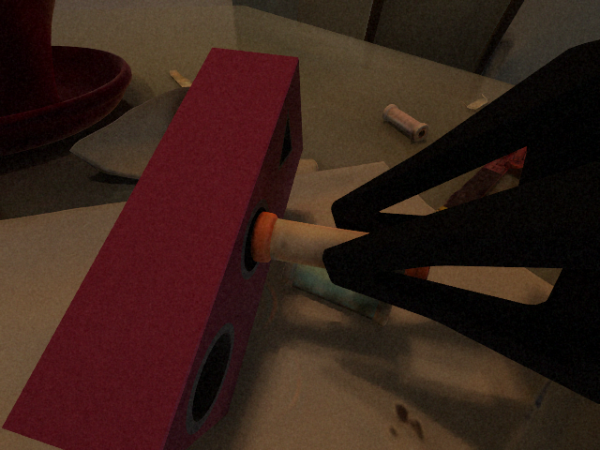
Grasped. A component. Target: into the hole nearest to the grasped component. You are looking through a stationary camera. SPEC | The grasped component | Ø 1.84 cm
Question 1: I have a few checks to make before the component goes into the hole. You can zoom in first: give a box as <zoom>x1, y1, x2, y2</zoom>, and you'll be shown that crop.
<zoom>220, 170, 340, 290</zoom>
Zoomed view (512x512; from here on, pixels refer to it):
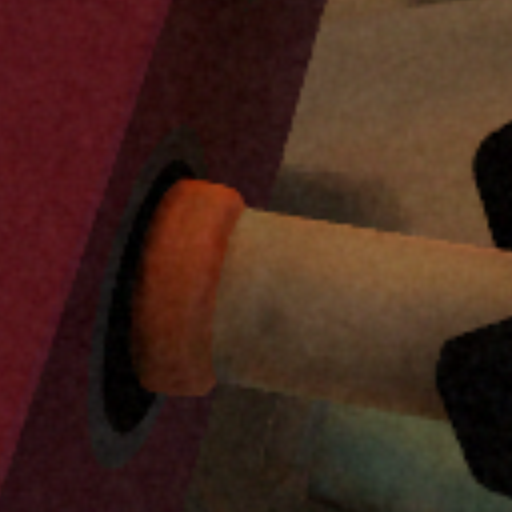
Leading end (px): [159, 282]
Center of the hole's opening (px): [155, 296]
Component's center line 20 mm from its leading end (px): [387, 319]
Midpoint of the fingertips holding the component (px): [472, 309]
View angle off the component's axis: 74°
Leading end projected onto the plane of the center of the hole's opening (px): [153, 281]
